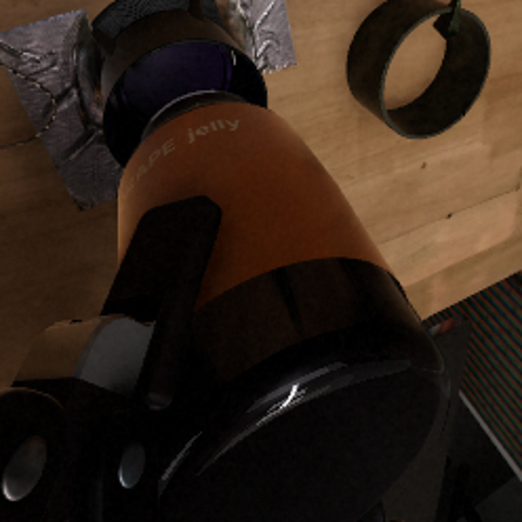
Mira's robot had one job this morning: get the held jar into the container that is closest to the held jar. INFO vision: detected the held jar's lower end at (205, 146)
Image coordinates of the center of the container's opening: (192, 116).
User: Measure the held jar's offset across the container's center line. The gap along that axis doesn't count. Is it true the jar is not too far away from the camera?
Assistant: No

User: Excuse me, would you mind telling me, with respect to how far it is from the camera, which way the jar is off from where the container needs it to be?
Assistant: Too far from the camera

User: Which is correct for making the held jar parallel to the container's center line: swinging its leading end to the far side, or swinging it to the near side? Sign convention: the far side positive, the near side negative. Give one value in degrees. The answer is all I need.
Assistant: 1

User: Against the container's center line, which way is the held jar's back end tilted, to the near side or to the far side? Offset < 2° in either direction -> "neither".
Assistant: neither
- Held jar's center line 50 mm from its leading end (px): (230, 229)
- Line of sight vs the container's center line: 30°
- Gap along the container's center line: 23.7 mm
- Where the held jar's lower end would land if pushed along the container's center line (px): (194, 121)
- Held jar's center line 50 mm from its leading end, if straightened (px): (238, 223)
